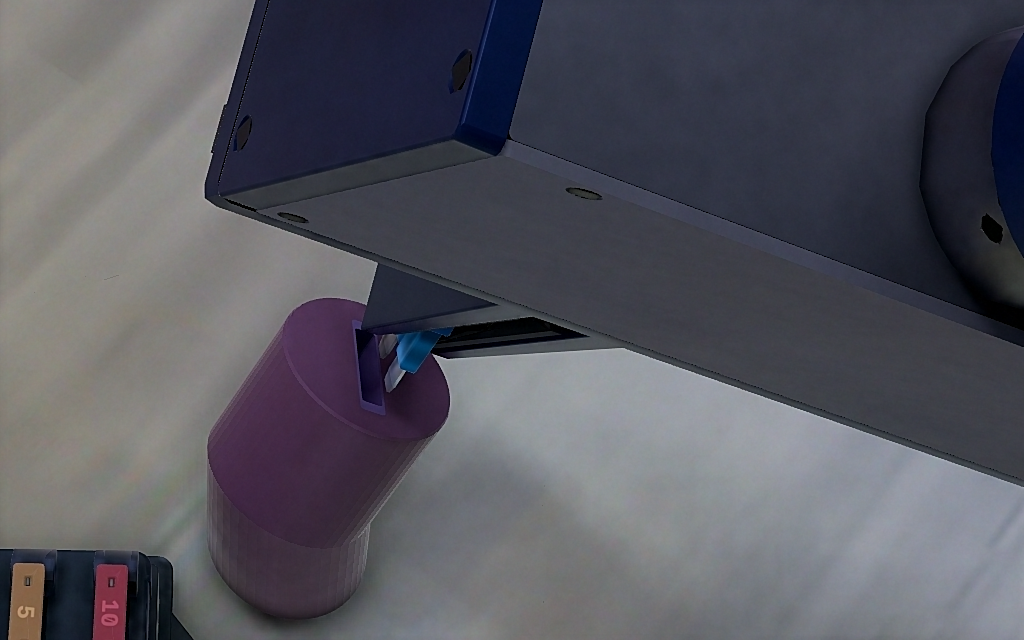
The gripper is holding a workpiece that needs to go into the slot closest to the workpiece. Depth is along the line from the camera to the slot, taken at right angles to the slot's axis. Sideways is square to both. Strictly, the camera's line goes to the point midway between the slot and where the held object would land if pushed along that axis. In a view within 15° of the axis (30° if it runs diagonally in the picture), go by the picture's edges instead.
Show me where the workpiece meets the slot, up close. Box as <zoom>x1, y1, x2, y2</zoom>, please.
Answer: <zoom>290, 260, 490, 460</zoom>
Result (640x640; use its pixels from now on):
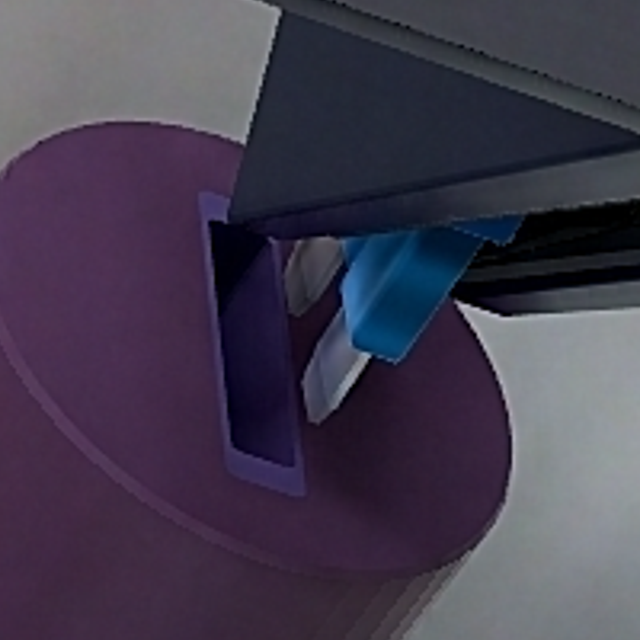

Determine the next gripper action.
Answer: Swing the workpiece's rear end 3° to the right and 5° toward the viewer, pivoting on its leading end. Move the workpiece 2.4 mm to the left and 3.9 mm away from the viewer. Then push it straight in.

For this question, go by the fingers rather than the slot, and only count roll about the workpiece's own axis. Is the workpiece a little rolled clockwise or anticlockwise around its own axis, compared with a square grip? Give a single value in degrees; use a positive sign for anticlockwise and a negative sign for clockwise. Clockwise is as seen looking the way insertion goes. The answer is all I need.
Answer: 0
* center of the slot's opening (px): (251, 342)
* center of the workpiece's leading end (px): (300, 349)
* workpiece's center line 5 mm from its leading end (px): (342, 283)
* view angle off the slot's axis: 54°
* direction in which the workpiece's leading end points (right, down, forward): [-0.48, 0.73, 0.49]
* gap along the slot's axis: 4.4 mm
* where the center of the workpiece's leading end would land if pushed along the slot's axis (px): (262, 401)
